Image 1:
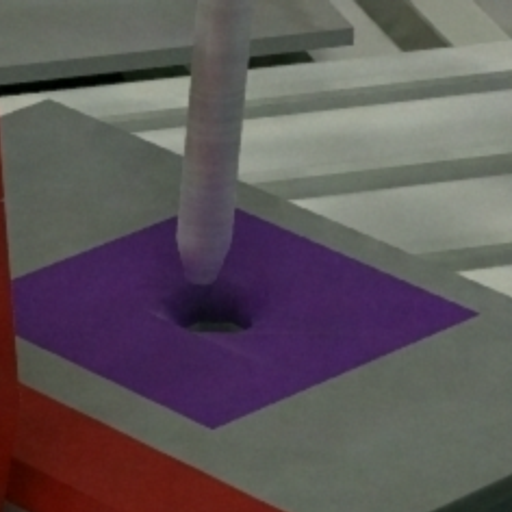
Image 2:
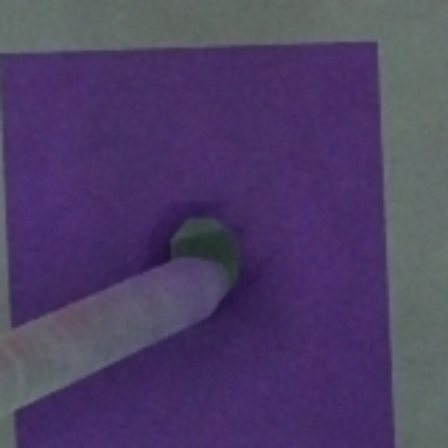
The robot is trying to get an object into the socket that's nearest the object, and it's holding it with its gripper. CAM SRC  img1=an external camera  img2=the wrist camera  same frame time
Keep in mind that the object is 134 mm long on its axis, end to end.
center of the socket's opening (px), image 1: (215, 308)
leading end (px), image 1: (200, 280)
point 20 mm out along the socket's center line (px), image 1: (219, 104)
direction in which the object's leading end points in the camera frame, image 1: [-0.08, 0.91, 0.41]
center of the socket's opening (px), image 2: (190, 263)
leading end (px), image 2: (214, 277)
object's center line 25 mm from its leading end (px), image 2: (45, 354)
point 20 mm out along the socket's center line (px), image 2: (57, 295)
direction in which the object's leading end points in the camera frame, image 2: [0.43, -0.12, 0.90]
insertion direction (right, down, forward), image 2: [0.43, -0.02, 0.90]
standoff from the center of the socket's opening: 2 mm
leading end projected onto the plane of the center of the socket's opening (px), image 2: (223, 275)
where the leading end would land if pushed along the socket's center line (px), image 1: (200, 295)
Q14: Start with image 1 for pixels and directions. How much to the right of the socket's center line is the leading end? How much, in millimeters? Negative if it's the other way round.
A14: -1
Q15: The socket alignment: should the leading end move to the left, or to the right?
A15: right
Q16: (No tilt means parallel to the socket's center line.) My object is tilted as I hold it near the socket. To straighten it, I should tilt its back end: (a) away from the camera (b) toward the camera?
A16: b
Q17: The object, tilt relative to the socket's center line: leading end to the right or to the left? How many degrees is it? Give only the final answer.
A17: left, 4°
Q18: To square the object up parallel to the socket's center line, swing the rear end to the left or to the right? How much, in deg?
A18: left, 4°
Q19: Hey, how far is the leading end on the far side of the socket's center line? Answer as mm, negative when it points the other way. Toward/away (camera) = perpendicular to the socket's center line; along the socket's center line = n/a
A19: 3
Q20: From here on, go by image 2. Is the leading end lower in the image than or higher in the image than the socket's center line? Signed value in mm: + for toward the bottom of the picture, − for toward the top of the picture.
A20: 2
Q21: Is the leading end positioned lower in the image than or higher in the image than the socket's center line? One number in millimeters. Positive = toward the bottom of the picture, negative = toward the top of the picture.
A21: 2
